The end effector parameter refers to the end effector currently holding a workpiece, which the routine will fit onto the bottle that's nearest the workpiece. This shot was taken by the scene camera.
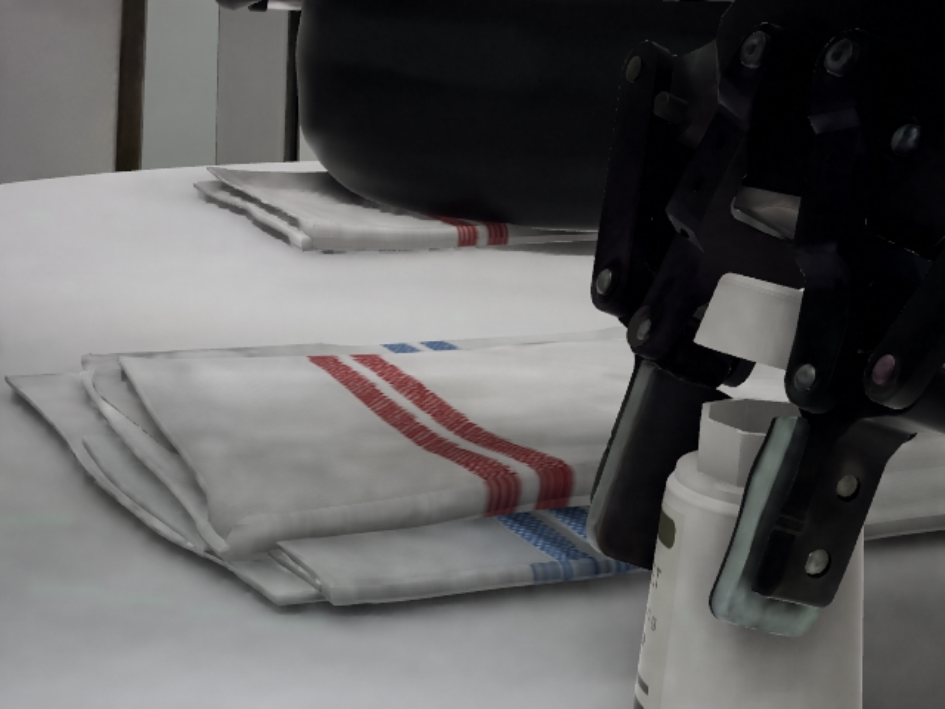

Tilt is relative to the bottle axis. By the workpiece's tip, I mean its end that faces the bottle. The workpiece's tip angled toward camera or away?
toward
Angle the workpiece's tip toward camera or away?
away
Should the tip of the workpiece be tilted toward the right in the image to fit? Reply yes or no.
yes
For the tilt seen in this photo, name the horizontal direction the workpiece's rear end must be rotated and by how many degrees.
Left, 10°
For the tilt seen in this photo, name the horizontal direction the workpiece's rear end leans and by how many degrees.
Right, 10°
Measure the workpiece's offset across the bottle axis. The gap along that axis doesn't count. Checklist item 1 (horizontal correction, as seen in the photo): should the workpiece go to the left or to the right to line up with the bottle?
Left
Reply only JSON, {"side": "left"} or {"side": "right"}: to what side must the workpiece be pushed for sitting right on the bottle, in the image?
{"side": "left"}
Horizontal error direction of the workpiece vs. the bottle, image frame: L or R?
R
